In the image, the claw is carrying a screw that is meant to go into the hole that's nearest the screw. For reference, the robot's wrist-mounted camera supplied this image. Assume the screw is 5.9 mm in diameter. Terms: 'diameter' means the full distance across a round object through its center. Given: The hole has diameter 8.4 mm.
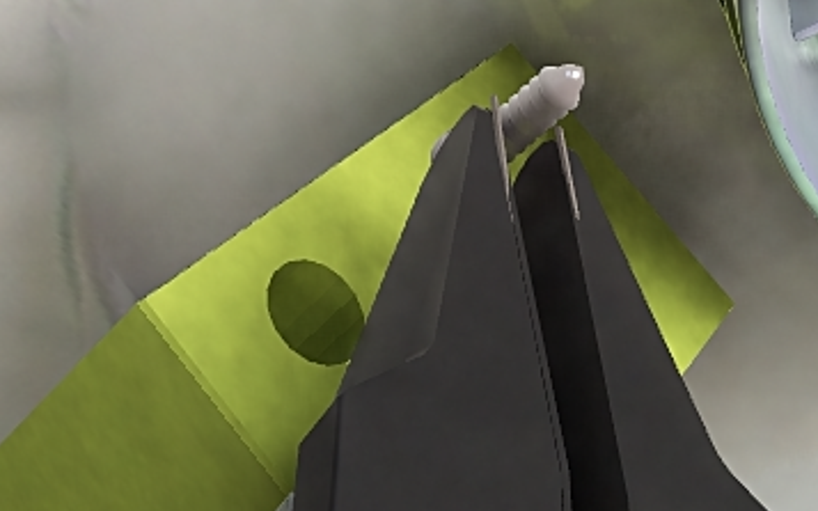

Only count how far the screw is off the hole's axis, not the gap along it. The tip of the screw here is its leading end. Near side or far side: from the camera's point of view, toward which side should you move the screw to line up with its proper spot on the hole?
Near side

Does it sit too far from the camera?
Yes.

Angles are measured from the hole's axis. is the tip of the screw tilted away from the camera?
yes

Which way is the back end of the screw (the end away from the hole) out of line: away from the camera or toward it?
Toward it
